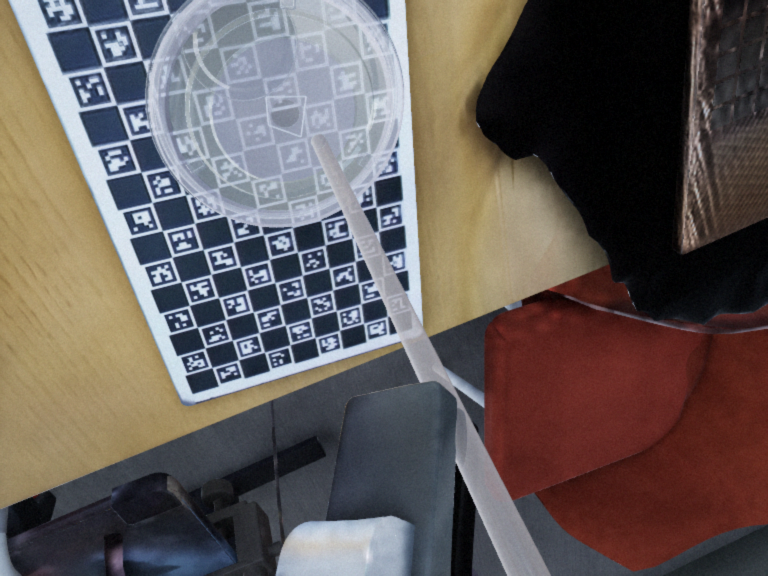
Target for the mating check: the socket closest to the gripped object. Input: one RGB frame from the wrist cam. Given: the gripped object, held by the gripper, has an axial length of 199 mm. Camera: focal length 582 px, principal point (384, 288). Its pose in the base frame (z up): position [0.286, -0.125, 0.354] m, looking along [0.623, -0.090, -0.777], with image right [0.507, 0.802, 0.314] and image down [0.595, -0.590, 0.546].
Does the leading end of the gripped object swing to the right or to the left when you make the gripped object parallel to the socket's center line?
Left

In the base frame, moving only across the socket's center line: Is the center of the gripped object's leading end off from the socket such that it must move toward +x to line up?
No

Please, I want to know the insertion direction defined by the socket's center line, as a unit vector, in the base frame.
[0.00, 0.00, -1.00]

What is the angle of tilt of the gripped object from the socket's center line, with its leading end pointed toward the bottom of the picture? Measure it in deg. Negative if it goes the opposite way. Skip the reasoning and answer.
-1

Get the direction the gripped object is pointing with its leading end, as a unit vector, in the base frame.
[0.02, 0.05, -1.00]

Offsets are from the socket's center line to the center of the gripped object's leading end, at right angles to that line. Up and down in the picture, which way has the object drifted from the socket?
Down

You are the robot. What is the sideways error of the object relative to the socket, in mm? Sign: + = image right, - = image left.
+8 mm

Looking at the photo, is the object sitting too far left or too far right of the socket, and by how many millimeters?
Too far right, 8 mm

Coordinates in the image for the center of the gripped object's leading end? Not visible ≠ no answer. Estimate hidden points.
(318, 141)

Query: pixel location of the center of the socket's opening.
(289, 114)

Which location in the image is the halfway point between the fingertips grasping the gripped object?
(412, 409)

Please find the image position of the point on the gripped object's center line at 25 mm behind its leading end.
(331, 167)

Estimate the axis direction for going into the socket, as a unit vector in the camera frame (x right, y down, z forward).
[-0.31, -0.55, 0.78]

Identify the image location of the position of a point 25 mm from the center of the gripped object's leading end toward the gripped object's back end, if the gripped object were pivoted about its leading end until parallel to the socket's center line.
(335, 166)

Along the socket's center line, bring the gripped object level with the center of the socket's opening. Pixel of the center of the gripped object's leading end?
(310, 128)

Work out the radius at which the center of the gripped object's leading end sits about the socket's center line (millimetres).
10
